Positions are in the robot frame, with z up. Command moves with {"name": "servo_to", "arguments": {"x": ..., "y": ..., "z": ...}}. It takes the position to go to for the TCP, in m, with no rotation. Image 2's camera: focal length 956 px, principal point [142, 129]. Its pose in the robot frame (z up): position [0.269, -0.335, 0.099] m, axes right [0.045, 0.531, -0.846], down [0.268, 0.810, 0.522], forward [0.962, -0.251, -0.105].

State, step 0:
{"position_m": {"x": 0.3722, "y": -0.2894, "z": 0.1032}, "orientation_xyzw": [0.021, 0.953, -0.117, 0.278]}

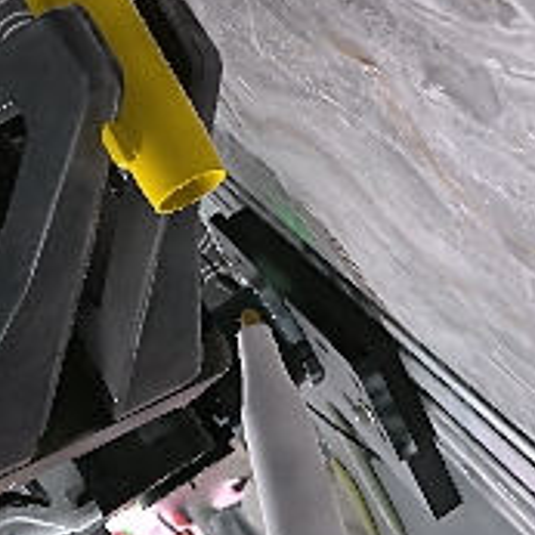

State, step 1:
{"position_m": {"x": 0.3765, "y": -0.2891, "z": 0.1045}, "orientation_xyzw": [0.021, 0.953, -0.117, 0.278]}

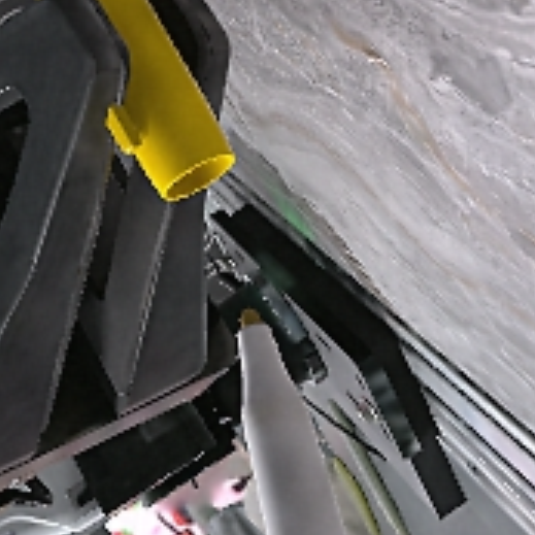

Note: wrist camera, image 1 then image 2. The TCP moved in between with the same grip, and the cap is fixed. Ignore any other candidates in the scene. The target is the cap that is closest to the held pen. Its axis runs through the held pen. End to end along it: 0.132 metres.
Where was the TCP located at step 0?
{"x": 0.3722, "y": -0.2894, "z": 0.1032}

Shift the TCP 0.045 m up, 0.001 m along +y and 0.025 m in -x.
{"name": "servo_to", "arguments": {"x": 0.3515, "y": -0.2881, "z": 0.1495}}

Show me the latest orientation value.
[0.021, 0.953, -0.117, 0.278]
